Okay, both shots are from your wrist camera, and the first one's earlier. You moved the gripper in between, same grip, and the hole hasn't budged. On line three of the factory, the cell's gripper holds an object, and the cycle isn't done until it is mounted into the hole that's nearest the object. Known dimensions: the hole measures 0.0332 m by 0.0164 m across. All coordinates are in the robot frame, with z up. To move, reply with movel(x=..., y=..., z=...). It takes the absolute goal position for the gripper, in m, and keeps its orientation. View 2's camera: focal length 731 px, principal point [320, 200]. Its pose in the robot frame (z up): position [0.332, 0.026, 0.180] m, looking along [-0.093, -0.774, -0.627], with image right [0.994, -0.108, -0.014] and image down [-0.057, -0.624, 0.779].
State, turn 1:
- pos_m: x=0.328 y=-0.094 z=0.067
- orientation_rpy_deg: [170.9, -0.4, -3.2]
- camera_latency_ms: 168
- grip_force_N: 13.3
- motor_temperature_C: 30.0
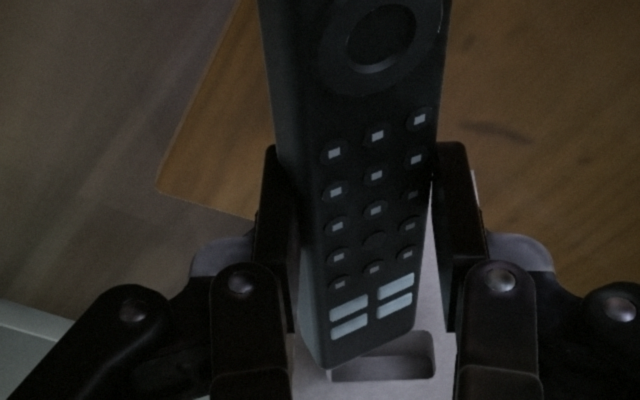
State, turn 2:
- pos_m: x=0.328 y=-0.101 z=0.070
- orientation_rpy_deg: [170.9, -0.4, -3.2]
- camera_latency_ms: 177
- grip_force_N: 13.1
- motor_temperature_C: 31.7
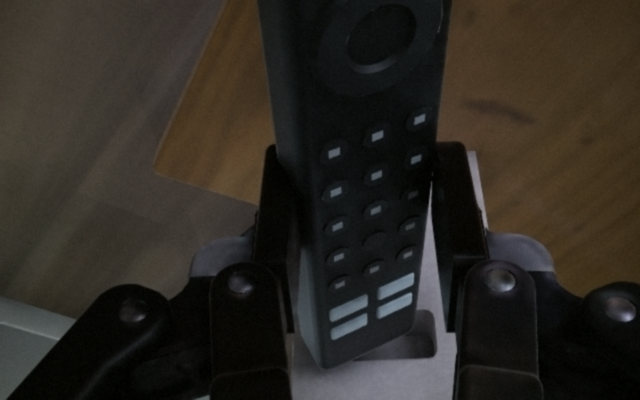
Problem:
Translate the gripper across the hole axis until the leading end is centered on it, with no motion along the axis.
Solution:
movel(x=0.335, y=-0.101, z=0.070)
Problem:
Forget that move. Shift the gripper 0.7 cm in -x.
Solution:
movel(x=0.321, y=-0.101, z=0.070)
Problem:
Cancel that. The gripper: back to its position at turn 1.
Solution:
movel(x=0.328, y=-0.094, z=0.067)
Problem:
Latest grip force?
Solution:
13.1 N
